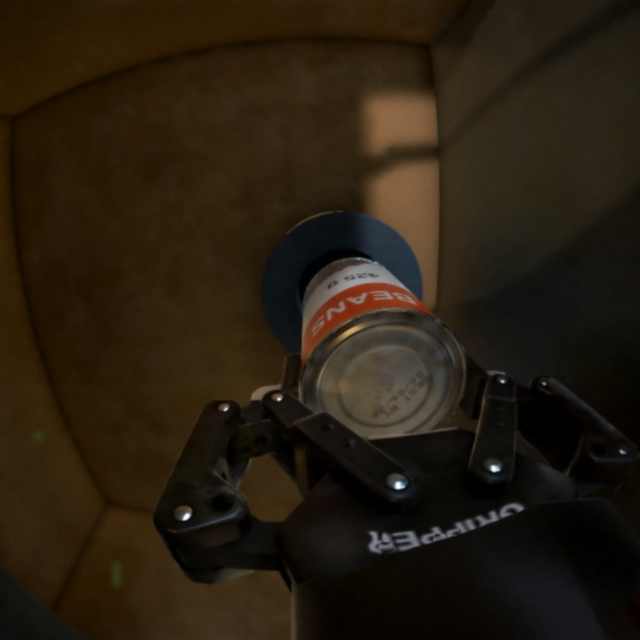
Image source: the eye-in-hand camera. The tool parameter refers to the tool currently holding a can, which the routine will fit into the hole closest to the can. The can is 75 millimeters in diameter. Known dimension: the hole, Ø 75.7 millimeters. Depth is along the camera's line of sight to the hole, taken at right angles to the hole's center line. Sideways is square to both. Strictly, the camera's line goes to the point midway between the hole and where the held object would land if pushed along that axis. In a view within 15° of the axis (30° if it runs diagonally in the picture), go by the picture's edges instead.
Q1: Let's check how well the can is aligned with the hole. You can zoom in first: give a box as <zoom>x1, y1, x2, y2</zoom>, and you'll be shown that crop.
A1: <zoom>210, 220, 430, 440</zoom>
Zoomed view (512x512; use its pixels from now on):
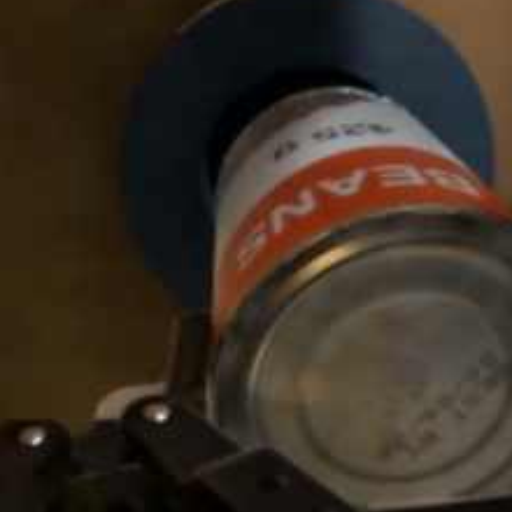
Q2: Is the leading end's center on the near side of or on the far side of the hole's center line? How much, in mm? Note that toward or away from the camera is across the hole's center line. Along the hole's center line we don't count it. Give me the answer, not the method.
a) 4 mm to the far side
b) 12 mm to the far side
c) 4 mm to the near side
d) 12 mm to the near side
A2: a
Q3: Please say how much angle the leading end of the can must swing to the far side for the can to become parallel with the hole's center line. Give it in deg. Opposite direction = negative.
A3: 1
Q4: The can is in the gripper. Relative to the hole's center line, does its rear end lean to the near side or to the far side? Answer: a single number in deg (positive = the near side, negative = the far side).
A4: -1
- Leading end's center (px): (335, 205)
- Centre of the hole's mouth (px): (311, 175)
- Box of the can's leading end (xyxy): [215, 87, 451, 312]
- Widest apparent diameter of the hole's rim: 217 px
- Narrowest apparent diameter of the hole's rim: 208 px
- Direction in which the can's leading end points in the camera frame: [-0.03, -0.35, 0.94]
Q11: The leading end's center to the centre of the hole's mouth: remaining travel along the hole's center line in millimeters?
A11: Hard to tell at this size: roughly 21 to 49 mm. A closer look would help.
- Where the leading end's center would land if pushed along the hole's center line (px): (325, 182)
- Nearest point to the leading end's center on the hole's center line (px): (320, 198)
